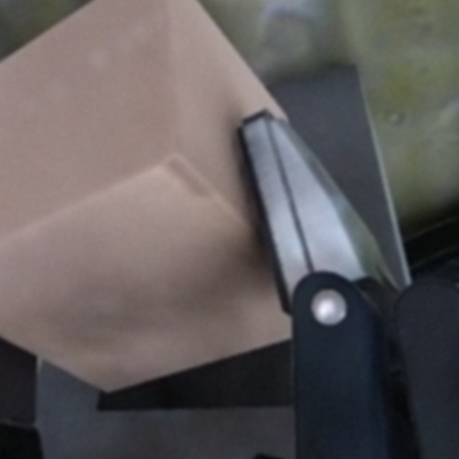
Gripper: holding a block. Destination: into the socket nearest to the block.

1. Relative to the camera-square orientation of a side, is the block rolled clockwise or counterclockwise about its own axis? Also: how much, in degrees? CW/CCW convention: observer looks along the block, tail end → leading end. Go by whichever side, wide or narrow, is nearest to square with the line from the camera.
Clockwise, 36°
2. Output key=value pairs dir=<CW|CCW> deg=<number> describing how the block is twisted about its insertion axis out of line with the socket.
dir=CCW deg=6
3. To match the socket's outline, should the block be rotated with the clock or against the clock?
with
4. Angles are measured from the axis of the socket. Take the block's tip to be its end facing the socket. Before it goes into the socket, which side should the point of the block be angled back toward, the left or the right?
It should be angled back toward the left.
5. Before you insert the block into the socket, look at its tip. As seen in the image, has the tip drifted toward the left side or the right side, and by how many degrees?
The right side, 14 degrees
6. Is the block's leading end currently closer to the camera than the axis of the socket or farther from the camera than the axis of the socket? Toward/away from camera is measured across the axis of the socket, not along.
Farther
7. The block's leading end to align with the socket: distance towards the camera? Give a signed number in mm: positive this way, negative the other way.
3.2
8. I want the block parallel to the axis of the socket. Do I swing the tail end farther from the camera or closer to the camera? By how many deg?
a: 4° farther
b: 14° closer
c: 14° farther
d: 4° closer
a
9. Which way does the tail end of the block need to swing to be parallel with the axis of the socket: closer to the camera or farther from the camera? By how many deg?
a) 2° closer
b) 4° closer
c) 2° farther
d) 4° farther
d
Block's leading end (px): (202, 246)
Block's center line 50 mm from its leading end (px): (77, 137)
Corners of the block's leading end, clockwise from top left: (112, 198), (287, 115), (348, 323), (106, 394)
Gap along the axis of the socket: 14.9 mm
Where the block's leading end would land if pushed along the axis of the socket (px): (222, 282)
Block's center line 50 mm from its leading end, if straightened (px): (120, 96)
